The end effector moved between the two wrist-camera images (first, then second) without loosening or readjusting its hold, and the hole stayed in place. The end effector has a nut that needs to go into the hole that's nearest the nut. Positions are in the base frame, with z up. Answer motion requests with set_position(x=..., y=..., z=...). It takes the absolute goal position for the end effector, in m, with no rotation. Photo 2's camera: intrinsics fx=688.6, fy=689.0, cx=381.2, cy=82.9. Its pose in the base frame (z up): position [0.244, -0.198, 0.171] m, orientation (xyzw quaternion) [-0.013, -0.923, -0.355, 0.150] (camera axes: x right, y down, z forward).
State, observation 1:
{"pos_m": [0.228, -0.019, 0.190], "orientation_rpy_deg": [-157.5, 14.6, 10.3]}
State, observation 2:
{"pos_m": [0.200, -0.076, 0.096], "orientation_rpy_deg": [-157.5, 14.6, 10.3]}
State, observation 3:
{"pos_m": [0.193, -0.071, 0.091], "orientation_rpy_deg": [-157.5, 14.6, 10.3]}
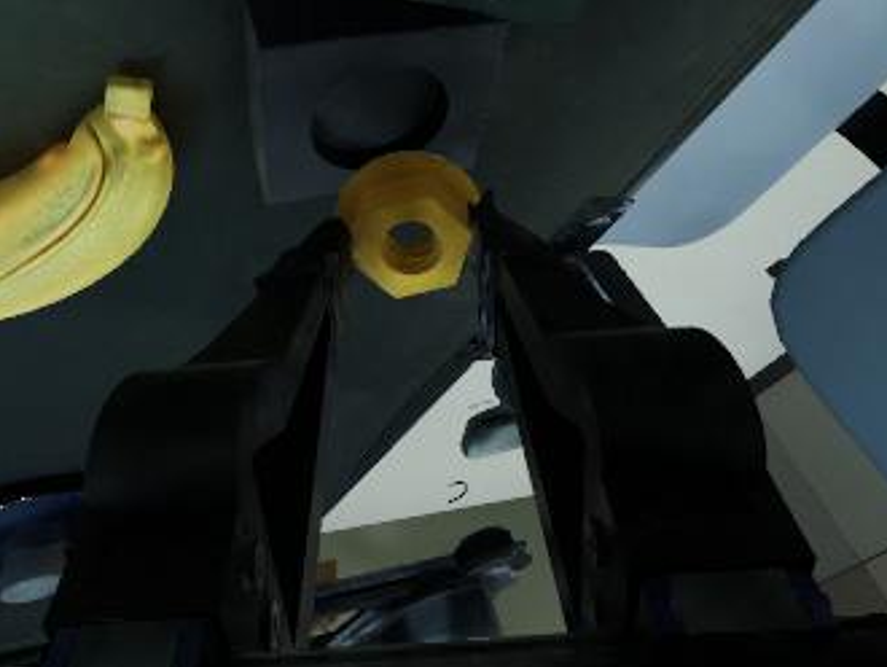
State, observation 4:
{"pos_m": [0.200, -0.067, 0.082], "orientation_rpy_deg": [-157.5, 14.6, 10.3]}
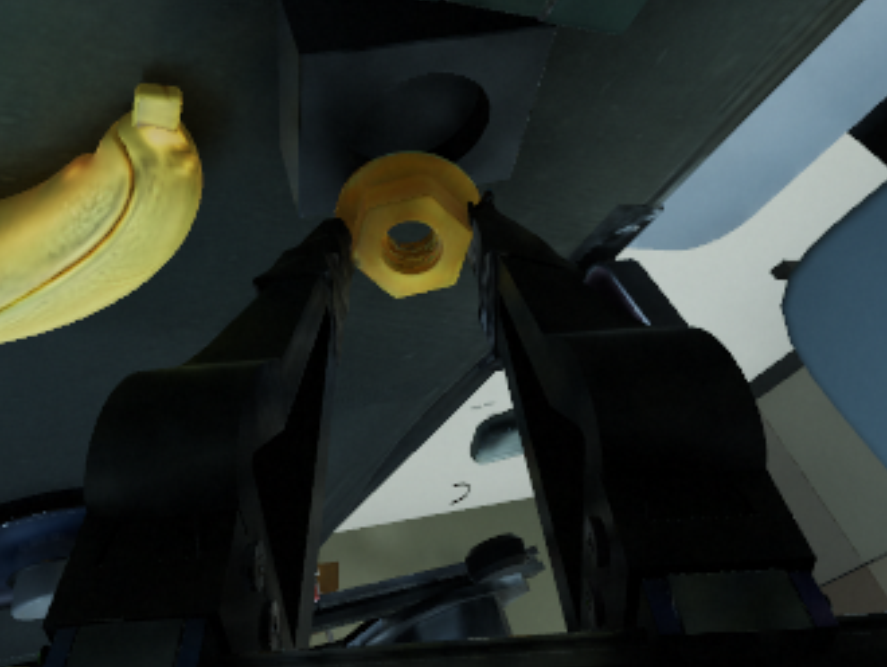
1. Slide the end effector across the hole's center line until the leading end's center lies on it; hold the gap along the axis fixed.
set_position(x=0.194, y=-0.079, z=0.082)
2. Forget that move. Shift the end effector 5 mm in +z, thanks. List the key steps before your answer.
Now at [0.200, -0.067, 0.082]
Move by [0.000, 0.000, 0.005]
x: 0.200 + 0.000 = 0.200
y: -0.067 + 0.000 = -0.067
z: 0.082 + 0.005 = 0.087
Answer: set_position(x=0.200, y=-0.067, z=0.087)
